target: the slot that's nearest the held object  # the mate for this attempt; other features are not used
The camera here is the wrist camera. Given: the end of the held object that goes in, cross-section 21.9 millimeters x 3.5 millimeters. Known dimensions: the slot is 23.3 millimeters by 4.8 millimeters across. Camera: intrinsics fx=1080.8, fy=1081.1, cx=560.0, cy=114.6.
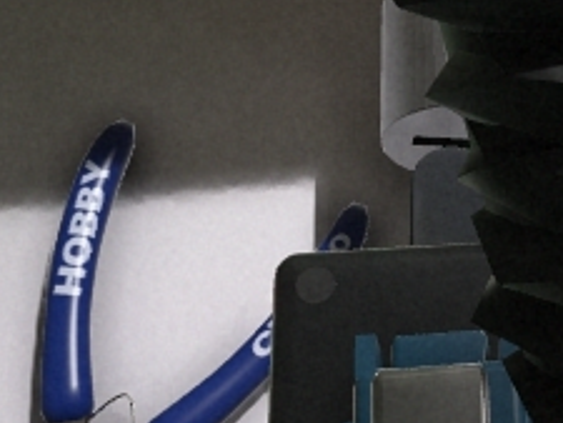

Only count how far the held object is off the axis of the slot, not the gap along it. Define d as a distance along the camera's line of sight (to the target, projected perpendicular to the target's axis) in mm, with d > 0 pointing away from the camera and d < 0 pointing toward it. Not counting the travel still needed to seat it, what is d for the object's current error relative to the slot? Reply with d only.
-11
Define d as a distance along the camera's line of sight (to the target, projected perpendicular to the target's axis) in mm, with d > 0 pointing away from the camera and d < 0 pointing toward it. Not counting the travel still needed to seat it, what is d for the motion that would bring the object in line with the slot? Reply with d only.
11
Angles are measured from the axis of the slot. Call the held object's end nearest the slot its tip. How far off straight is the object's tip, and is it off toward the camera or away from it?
8°, away from the camera
